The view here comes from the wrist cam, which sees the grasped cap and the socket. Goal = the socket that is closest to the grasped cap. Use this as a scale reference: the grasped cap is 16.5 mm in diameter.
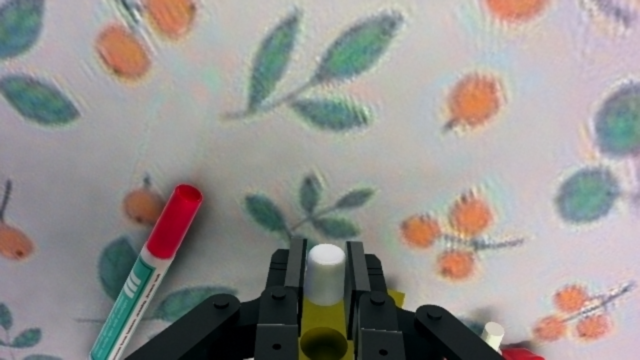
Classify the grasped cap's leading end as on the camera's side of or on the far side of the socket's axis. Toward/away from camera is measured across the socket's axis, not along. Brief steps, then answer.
Leading end at [324, 291], socket at [323, 344]
Gap along the axis ≈ 33.2 mm
Pushed straight in, it lands at [318, 350]
Its miss has a component of 6.8 px towards the camera
Scale that way ≈ 1.7 px/mm
Offset = 6.8 / 1.7 = 4.0 mm
=> camera's side

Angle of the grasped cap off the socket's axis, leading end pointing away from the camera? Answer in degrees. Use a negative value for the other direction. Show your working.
Leading end at [324, 291]
20 mm back along its center line: [327, 253]
If it were straight, that would be at [328, 252]
The difference has a component of 0.9 px towards the camera
At about 1.52 px/mm, that's 0.9 / 1.52 = 0.6 mm
Its back end leans asin(0.6 / 20) = 2° that way, so its leading end points away from the camera
=> 2

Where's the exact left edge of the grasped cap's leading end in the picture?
[304, 290]

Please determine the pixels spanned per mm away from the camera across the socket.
1.7

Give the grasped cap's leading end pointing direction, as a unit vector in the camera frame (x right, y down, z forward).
[-0.05, 0.87, 0.50]
